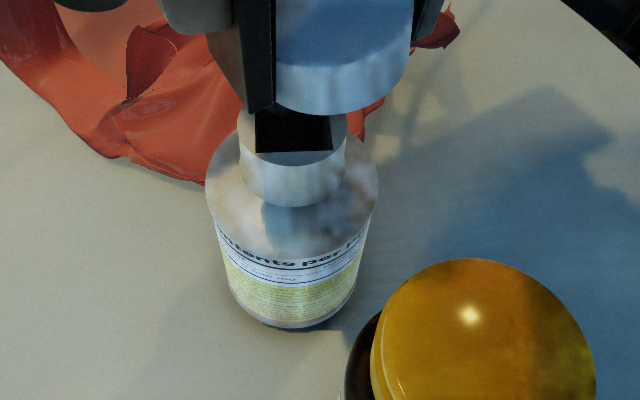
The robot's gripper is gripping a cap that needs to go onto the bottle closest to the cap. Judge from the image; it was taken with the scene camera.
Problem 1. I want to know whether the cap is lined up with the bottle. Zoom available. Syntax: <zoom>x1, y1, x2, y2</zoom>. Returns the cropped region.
<zoom>150, 0, 480, 330</zoom>
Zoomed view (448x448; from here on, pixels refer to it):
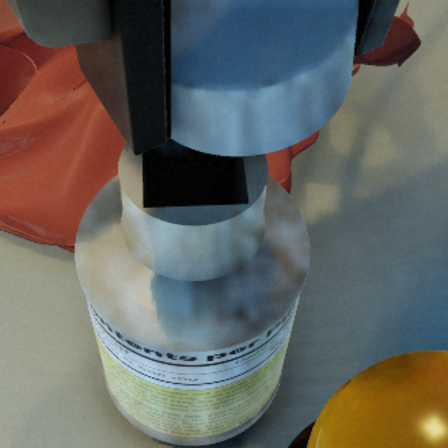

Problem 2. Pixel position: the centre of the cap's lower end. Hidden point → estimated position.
(243, 70)

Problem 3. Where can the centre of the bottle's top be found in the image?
(193, 166)

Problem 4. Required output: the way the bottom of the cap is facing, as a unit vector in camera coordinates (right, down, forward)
[0.09, 0.47, 0.88]

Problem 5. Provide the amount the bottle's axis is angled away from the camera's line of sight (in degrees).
43°

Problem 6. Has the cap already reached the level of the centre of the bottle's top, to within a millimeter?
No

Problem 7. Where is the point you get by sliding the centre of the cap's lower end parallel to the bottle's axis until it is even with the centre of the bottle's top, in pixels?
(237, 153)

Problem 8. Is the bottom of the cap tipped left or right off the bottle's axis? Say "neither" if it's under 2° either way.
Right

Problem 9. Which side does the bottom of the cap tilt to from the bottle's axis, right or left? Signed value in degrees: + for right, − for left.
7

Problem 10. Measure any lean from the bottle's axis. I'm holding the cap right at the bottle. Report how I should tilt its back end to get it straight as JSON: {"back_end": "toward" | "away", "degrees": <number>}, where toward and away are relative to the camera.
{"back_end": "away", "degrees": 6}

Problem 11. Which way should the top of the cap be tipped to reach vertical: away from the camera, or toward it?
away

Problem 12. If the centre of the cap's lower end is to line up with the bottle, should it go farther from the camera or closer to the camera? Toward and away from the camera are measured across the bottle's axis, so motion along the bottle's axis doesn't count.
Closer

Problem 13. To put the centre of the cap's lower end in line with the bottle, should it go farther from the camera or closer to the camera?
Closer

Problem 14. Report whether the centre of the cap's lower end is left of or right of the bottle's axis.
Right

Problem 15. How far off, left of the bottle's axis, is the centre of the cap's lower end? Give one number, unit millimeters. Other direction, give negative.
-8.9
